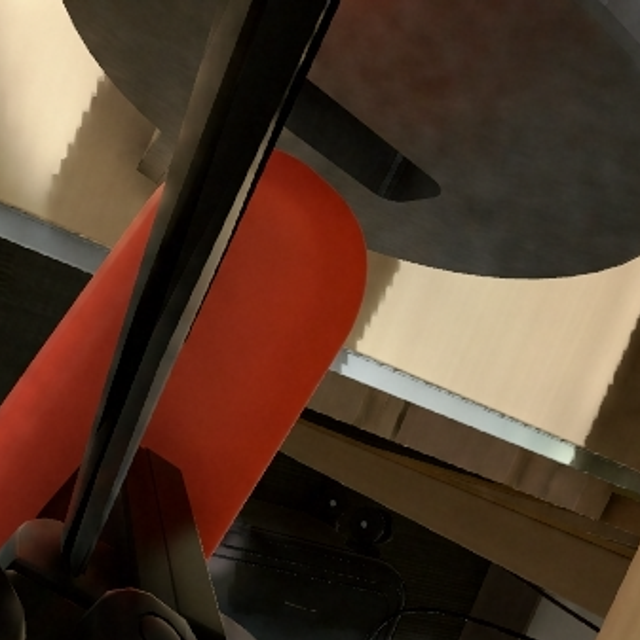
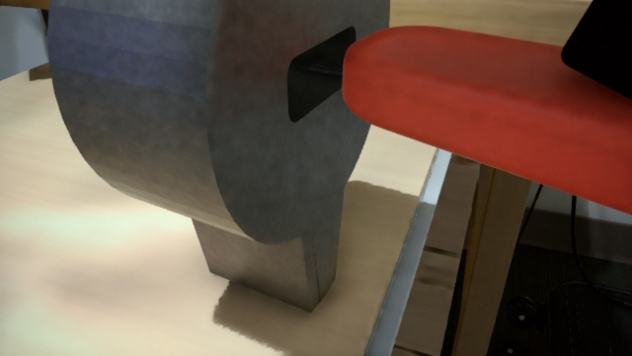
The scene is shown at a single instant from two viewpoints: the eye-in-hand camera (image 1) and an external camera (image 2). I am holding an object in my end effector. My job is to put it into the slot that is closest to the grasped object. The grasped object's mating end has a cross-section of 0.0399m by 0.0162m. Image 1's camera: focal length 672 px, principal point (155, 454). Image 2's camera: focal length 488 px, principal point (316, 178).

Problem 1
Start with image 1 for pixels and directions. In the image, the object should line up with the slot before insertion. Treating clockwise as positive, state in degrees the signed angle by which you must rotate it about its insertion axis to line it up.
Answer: +2°
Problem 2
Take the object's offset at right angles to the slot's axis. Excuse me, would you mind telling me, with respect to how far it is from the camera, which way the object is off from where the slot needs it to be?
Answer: Too near the camera
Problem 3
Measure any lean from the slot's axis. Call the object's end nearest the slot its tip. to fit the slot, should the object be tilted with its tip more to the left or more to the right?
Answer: left
